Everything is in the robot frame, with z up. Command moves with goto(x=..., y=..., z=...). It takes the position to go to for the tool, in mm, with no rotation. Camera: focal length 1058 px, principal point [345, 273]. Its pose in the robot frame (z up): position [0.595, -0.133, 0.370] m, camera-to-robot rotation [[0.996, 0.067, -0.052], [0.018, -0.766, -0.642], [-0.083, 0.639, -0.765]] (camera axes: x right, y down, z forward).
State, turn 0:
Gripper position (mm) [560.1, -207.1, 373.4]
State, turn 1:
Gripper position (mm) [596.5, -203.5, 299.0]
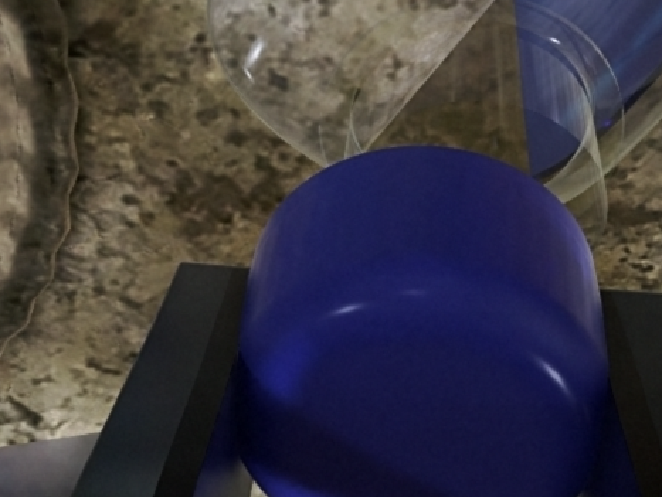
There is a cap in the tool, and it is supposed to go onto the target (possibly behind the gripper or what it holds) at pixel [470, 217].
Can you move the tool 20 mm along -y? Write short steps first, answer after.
Now at [596.5, -203.5, 299.0]
Move by [0.0, -20.0, 0.0]
x: 596.5 + 0.0 = 596.5
y: -203.5 - 20.0 = -223.5
z: 299.0 + 0.0 = 299.0
So: goto(x=596.5, y=-223.5, z=299.0)
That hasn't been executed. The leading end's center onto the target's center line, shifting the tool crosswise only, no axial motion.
goto(x=600.7, y=-200.3, z=299.0)
